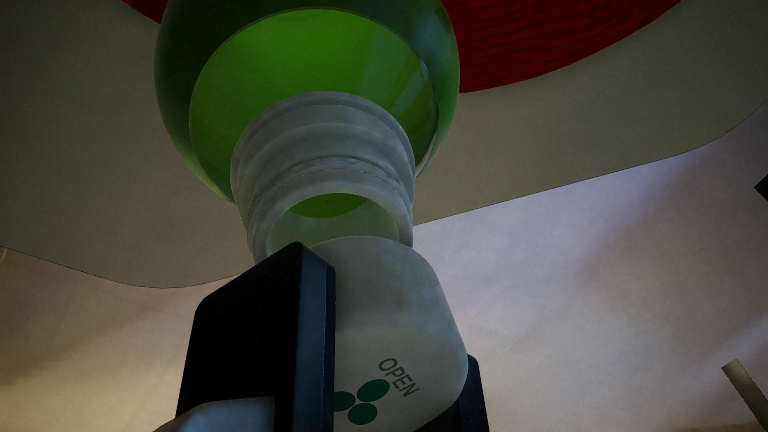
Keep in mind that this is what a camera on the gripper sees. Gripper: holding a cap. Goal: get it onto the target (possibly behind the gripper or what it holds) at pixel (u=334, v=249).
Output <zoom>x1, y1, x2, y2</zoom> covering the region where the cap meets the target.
<zoom>160, 42, 550, 432</zoom>
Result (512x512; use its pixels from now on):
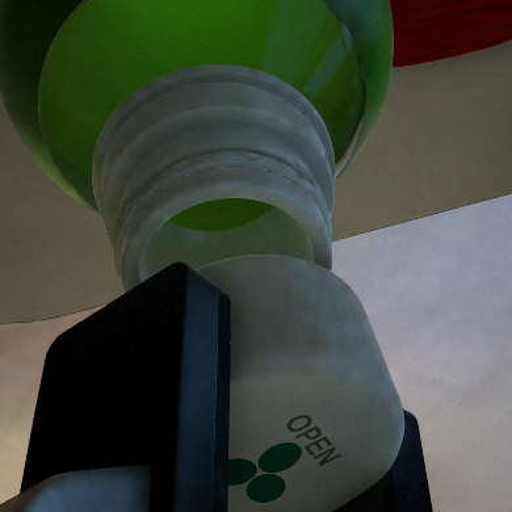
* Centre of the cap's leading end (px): (245, 347)
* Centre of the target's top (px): (228, 271)
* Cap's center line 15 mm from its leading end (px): (269, 444)
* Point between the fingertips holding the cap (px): (243, 377)
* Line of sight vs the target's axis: 39.4°
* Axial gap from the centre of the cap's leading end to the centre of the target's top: 4 mm
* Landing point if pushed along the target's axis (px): (242, 327)

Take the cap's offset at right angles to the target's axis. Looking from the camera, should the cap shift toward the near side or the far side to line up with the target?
Near side

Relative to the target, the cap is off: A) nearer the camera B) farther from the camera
B

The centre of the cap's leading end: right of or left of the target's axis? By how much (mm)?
Right, 1 mm

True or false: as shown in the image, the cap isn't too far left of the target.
True

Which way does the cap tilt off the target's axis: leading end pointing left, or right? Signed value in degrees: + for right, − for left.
-4.0

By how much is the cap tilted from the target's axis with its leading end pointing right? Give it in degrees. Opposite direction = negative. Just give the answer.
-4.0
